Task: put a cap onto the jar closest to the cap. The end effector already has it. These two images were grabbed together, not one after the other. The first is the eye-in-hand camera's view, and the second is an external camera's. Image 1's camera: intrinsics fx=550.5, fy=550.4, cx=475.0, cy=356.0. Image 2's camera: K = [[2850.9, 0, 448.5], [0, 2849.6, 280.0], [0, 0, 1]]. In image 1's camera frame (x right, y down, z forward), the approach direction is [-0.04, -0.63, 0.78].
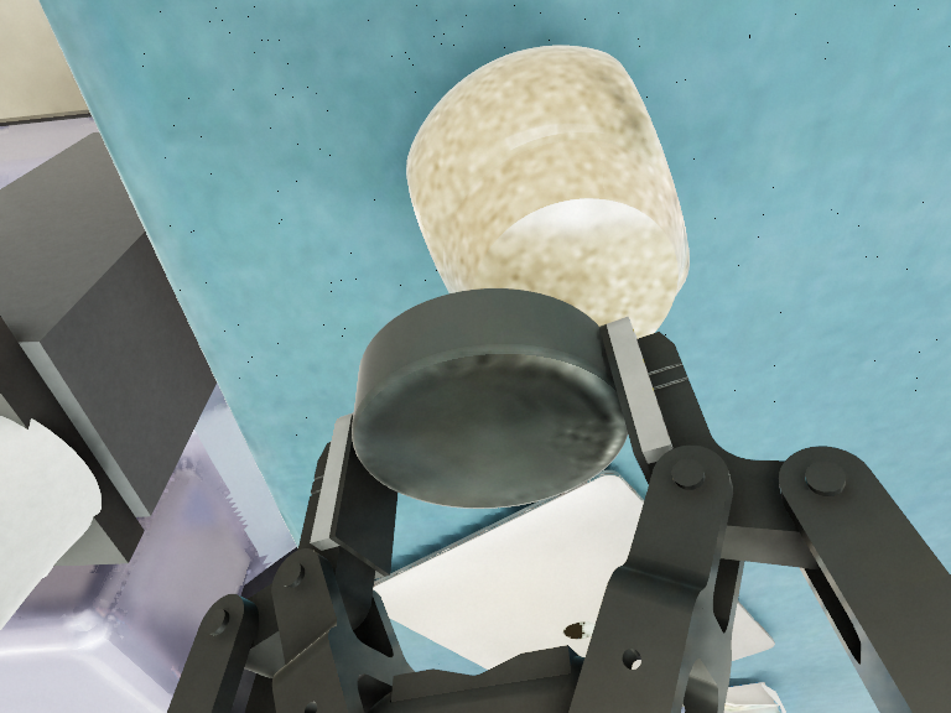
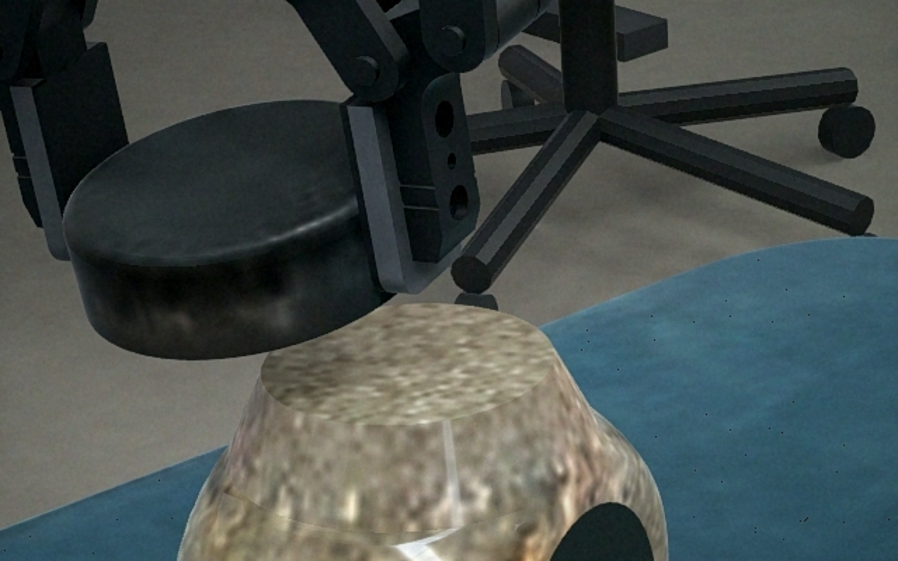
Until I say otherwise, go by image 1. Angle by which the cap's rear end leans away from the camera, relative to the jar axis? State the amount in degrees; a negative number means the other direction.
9

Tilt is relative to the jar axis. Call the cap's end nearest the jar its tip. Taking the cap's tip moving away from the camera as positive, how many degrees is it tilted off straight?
-9°
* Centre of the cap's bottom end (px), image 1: (487, 383)
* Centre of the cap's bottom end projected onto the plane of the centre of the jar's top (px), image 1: (484, 346)
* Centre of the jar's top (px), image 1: (574, 296)
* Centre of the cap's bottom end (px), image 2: (258, 268)

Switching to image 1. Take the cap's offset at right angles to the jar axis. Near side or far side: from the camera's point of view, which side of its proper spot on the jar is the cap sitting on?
Far side

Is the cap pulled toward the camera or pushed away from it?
pushed
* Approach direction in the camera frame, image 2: [0.06, 0.92, 0.38]

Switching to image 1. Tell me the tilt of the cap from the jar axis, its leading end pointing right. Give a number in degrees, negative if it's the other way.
1

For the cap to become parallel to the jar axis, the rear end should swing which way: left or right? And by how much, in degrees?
Right, 1°
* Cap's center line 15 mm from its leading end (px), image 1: (491, 431)
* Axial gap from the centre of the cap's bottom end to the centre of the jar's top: 15.9 mm
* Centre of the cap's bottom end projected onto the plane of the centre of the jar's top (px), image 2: (265, 346)
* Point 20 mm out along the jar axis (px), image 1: (589, 342)
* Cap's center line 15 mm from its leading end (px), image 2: (240, 197)
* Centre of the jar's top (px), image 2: (407, 361)

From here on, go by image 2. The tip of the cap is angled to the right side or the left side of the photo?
It is angled to the right side.
